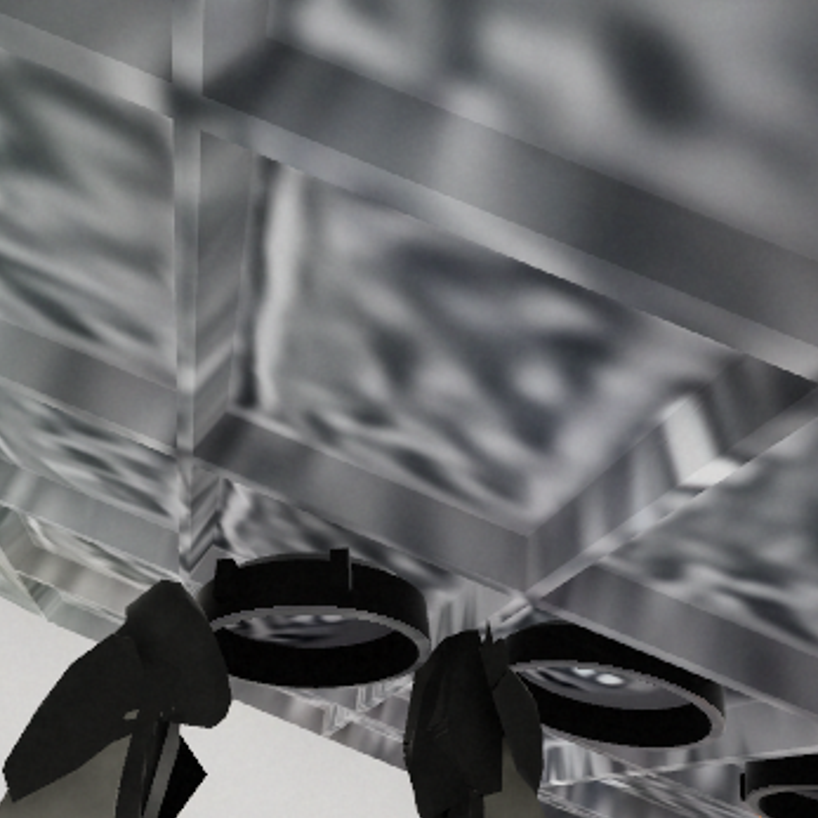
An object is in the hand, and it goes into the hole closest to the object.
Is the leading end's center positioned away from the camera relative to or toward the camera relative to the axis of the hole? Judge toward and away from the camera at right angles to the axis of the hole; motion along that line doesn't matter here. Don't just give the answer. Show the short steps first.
Leading end at (310, 601), hole at (321, 586)
Gap along the axis ≈ 9.2 mm
Pushed straight in, it lands at (324, 564)
Its miss has a component of 21.6 px toward the camera
Scale that way ≈ 2.01 px/mm
Offset = 21.6 / 2.01 = 10.7 mm
So: toward
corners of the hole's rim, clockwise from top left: (191, 463), (516, 598), (411, 671), (189, 578)
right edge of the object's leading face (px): (412, 609)
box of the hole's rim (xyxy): [189, 463, 516, 671]
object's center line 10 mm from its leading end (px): (309, 647)
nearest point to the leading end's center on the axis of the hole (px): (308, 621)
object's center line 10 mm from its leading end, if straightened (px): (293, 644)
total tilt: 18°
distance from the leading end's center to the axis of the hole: 10.8 mm
